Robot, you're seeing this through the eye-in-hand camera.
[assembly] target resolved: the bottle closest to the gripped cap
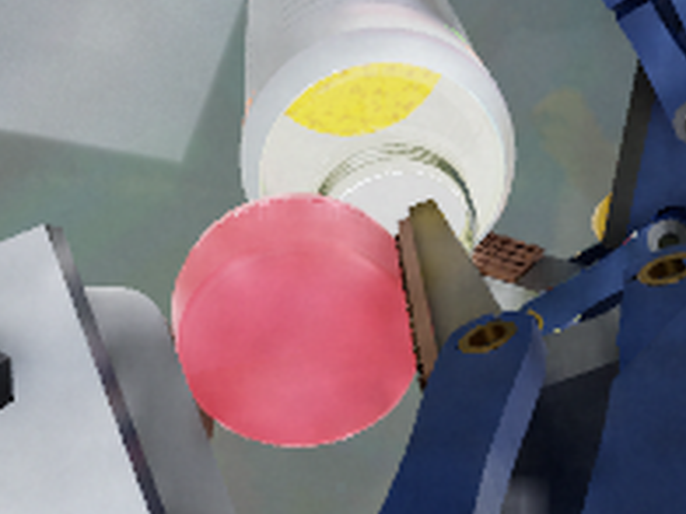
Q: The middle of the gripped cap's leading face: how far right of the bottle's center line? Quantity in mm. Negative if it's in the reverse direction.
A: -18.6
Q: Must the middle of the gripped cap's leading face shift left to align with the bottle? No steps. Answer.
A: no
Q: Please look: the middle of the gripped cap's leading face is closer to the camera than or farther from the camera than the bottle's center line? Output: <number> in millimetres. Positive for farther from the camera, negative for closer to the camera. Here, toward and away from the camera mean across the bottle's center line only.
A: -7.0
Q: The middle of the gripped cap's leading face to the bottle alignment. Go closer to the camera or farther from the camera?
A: farther
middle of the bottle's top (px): (396,241)
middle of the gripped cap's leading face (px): (296,292)
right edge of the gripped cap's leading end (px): (409,275)
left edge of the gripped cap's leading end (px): (183,309)
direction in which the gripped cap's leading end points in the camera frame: [-0.05, -0.49, 0.87]
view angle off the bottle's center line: 27.9°
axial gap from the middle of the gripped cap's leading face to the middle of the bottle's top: 25.8 mm
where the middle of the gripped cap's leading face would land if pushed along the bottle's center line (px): (292,223)
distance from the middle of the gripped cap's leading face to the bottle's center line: 19.9 mm
